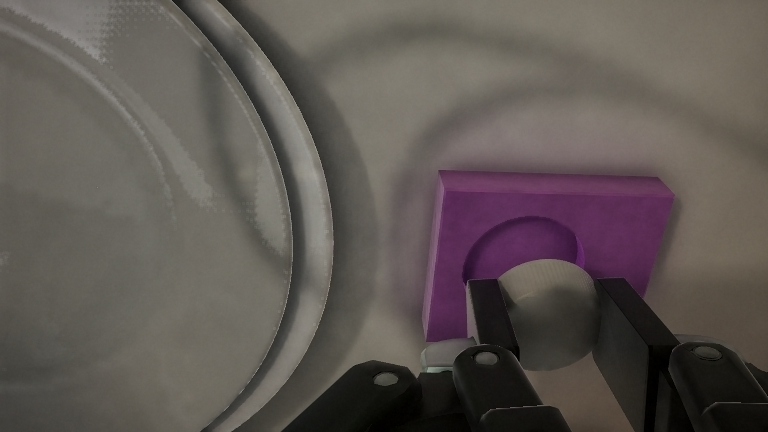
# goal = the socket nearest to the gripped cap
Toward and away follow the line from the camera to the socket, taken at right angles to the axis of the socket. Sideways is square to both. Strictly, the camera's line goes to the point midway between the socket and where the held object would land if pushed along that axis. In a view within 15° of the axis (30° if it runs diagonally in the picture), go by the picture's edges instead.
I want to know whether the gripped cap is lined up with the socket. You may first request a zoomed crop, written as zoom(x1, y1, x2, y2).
zoom(400, 100, 680, 380)
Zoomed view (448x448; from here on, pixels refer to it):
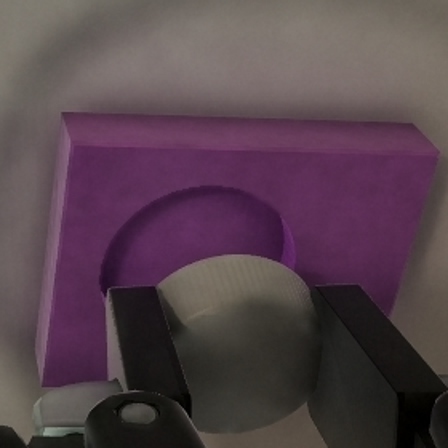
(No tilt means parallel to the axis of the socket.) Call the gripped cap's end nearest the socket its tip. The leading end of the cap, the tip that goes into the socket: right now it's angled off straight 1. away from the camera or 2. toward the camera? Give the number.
2
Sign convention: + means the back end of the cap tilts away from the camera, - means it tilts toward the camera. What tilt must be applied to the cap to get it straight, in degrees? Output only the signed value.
-3
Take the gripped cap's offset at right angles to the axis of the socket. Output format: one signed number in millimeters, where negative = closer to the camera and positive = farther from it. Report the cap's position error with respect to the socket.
-2
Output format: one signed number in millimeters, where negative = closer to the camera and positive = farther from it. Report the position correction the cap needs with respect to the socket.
2
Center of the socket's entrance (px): [197, 272]
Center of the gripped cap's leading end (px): [222, 328]
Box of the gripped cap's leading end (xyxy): [131, 253, 314, 395]
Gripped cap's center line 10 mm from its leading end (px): [238, 371]
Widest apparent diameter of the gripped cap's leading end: 187 px
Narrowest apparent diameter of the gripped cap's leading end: 138 px
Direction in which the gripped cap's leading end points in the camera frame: [-0.04, -0.53, 0.84]
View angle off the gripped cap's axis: 42 degrees
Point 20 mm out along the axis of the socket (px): [228, 342]
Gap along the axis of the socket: 19 mm
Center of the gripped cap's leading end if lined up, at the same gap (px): [226, 337]
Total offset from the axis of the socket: 2 mm
